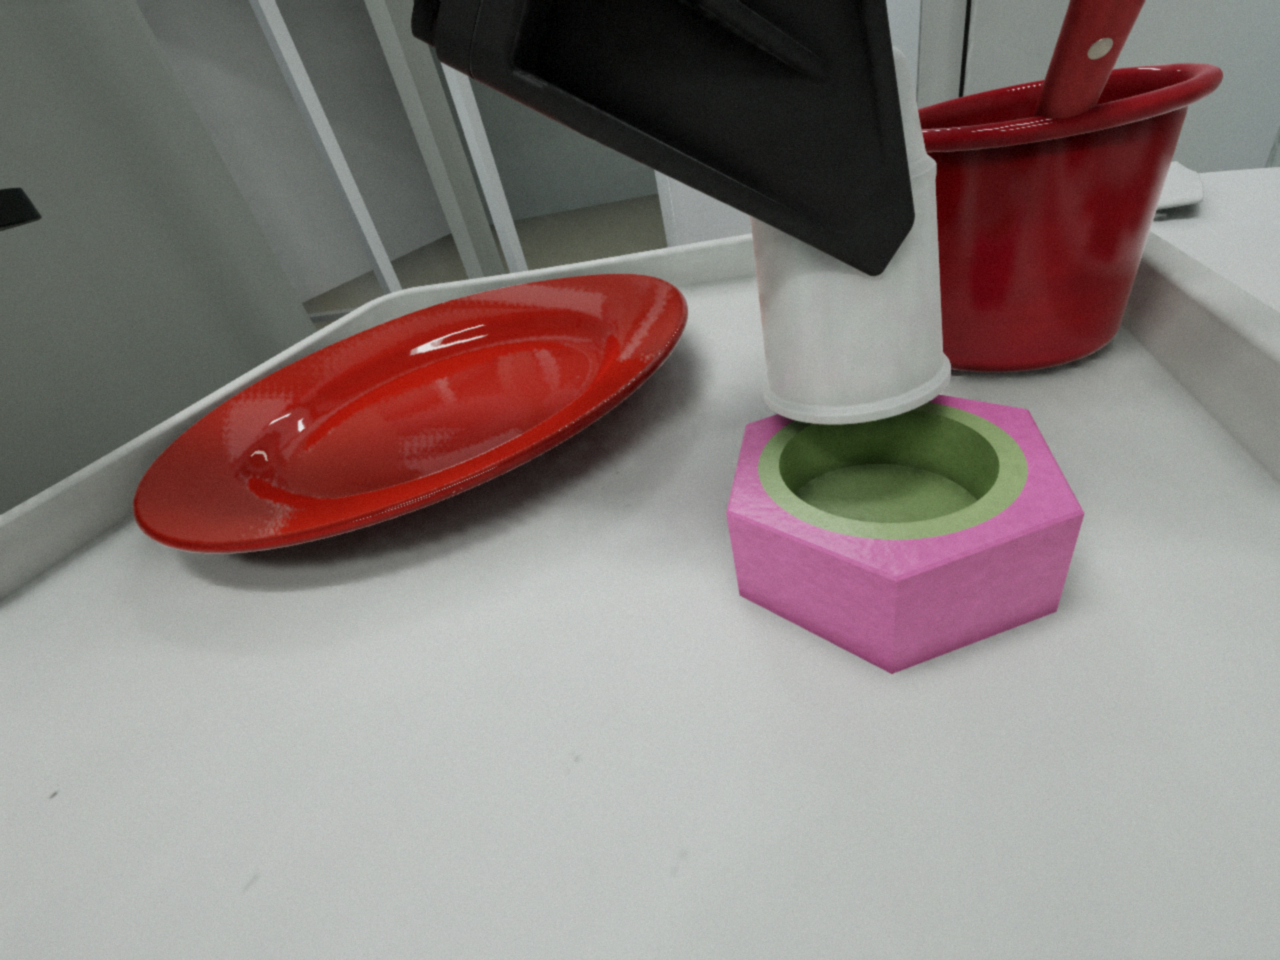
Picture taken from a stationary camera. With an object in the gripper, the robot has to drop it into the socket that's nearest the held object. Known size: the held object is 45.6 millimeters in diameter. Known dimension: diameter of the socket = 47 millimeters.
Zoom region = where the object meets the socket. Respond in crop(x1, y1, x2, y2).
crop(660, 190, 1090, 620)
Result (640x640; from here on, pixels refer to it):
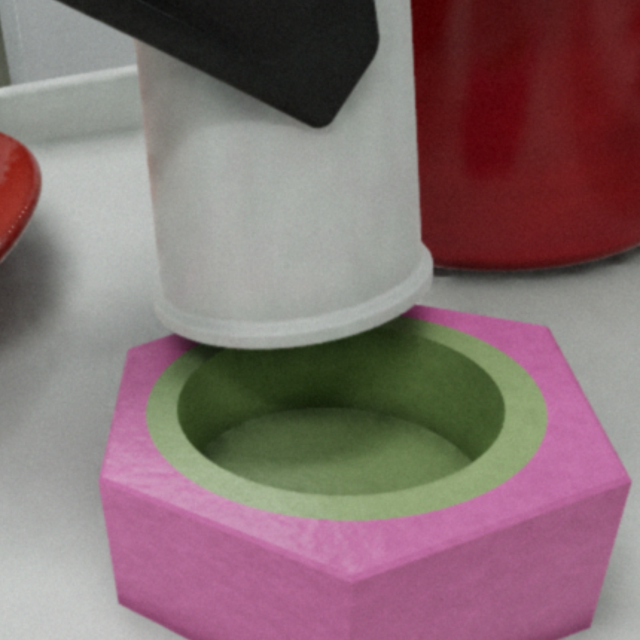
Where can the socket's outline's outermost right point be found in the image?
(503, 398)
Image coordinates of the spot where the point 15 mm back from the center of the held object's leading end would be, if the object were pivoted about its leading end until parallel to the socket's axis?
(285, 205)
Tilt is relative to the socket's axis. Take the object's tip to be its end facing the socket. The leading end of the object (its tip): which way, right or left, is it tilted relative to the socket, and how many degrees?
Right, 4°
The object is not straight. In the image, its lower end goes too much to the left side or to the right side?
right
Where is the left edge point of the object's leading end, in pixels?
(155, 300)
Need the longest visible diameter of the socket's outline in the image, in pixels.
328 px
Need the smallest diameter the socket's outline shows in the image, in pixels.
170 px
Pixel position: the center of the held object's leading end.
(285, 286)
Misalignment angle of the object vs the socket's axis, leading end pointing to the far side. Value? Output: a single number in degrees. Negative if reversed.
-2
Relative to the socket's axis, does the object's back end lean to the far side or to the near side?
far side
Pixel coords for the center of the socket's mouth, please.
(330, 399)
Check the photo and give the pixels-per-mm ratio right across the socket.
6.9
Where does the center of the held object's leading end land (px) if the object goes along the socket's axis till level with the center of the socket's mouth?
(285, 326)
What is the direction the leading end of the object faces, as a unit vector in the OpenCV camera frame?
[0.26, 0.83, 0.50]
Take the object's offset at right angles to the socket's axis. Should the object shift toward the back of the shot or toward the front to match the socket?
Toward the front
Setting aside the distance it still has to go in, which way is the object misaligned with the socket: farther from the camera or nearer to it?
Farther
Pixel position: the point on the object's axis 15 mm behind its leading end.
(279, 205)
